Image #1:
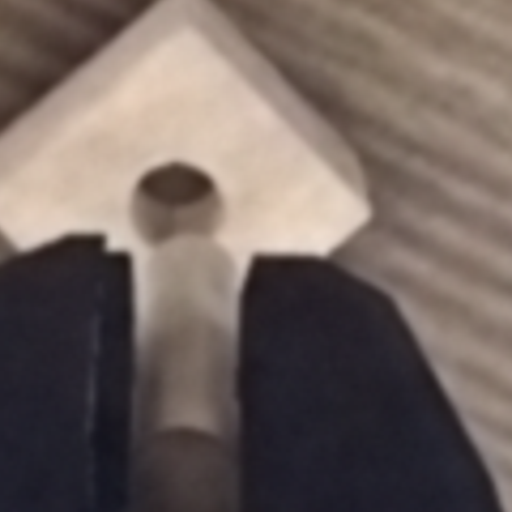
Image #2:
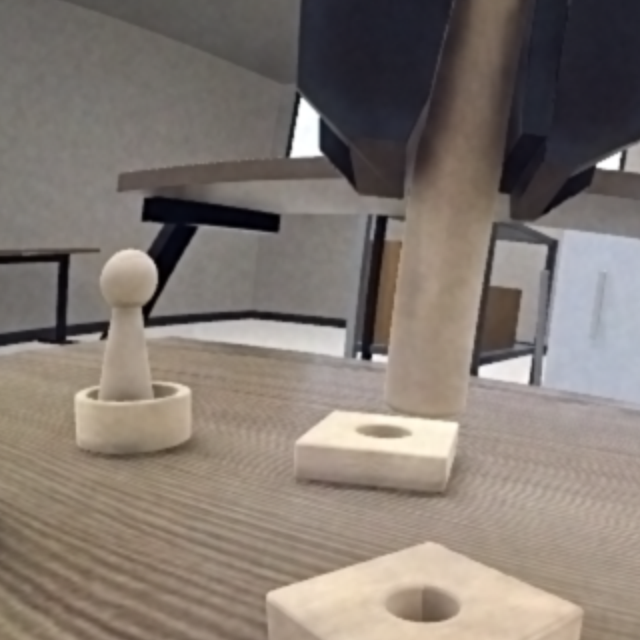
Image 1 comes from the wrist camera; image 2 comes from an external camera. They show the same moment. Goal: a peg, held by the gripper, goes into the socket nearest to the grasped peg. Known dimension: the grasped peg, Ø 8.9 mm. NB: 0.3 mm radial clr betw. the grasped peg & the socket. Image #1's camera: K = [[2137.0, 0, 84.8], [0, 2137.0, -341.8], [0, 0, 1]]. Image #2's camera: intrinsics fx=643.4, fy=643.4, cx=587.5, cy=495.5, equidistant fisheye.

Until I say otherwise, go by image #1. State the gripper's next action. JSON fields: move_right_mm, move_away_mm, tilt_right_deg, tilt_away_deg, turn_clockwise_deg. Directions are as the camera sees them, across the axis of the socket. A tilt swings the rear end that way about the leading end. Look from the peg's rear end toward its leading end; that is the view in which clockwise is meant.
{"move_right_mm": -1.6, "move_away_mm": 3.1, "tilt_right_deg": 1, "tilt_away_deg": 5, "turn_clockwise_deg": 0}
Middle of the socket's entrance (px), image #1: (176, 210)
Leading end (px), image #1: (191, 279)
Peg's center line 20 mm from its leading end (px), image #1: (188, 356)
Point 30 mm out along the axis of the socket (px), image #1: (174, 333)
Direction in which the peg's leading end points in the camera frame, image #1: [0.06, -0.03, 1.00]
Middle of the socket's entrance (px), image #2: (422, 600)
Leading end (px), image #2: (423, 407)
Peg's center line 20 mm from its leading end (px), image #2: (448, 222)
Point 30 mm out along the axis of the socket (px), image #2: (441, 360)
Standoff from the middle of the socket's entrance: 25 mm
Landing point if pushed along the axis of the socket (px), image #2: (410, 612)
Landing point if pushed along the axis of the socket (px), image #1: (191, 182)
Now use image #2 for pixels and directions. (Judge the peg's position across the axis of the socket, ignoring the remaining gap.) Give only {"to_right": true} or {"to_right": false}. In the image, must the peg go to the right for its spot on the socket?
{"to_right": true}
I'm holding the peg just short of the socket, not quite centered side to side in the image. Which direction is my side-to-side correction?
Rightward.
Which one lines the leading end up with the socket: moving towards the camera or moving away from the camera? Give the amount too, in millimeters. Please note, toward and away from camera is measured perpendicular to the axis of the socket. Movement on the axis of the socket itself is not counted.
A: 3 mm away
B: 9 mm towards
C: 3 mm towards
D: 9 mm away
A
